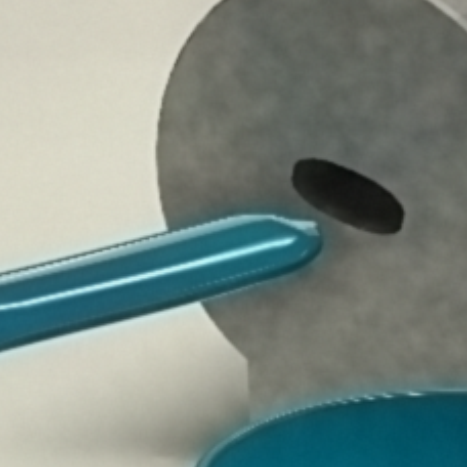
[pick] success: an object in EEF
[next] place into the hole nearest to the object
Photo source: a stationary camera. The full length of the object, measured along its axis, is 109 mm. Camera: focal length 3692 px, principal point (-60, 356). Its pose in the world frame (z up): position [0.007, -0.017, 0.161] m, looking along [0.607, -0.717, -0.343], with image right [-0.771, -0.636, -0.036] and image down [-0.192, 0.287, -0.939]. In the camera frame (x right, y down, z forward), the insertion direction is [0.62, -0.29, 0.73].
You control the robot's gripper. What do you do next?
Tilt the object's back end 8° down in the image and 8° closer to the camera, pivoting on its leading end. Move the object 1.6 mm up in the image and 4.6 mm closer to the camera. Then push it straight in.
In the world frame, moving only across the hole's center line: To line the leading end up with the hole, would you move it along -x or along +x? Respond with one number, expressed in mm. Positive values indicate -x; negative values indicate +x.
3.1
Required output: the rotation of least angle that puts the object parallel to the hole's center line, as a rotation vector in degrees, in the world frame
[-3, 0, 11]
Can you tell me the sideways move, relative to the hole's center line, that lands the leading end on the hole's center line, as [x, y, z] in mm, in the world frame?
[-3.1, -0.1, 3.8]
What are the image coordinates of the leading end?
(312, 230)
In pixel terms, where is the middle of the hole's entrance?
(347, 196)
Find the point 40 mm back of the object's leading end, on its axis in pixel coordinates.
(41, 300)
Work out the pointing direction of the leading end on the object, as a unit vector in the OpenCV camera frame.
[0.76, -0.20, 0.61]
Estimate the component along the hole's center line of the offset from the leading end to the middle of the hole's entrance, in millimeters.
2.3 mm
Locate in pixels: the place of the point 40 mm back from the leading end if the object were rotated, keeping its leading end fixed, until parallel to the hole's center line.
(98, 334)
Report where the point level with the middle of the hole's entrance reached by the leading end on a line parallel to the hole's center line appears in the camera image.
(323, 224)
